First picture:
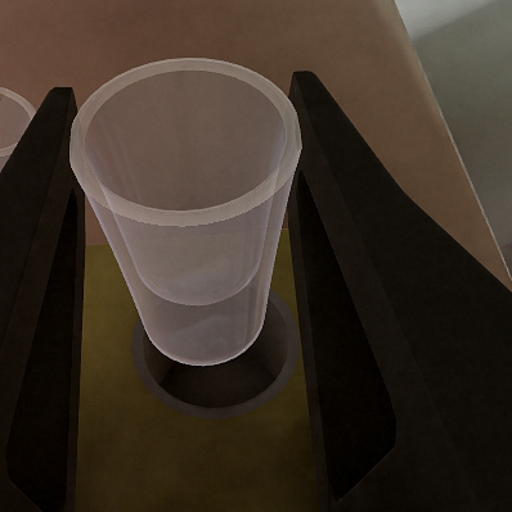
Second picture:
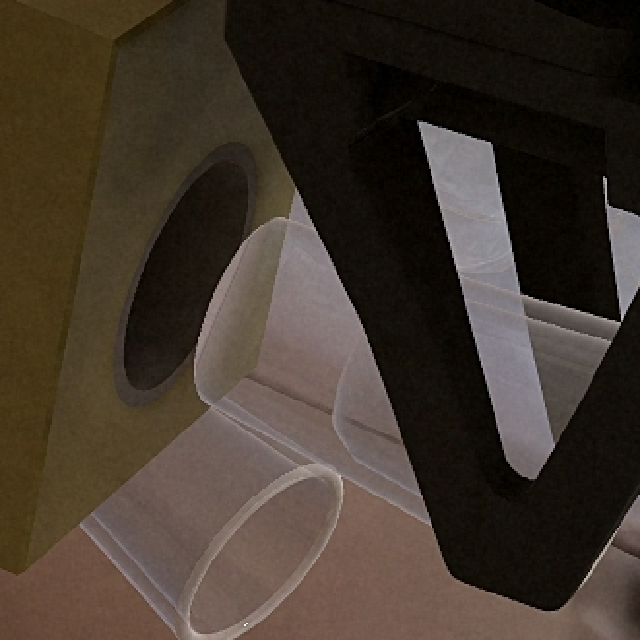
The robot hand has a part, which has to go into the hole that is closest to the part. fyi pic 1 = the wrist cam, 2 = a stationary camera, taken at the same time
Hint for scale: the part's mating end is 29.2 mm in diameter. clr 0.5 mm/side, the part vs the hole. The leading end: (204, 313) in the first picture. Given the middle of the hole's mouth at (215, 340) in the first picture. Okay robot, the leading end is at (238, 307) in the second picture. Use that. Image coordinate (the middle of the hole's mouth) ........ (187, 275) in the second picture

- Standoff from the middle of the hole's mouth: 6.6 mm
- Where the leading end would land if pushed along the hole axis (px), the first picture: (205, 330)
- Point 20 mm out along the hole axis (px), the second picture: (332, 338)
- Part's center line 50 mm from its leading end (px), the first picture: (185, 134)
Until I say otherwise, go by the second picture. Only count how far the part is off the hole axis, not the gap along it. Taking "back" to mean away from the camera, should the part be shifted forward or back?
forward
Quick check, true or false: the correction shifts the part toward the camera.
True
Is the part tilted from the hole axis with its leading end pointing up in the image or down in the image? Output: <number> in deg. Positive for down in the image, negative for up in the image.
0
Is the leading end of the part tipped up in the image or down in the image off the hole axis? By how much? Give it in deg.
0 degrees
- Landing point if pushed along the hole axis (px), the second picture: (191, 287)
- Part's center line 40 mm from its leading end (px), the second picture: (535, 434)
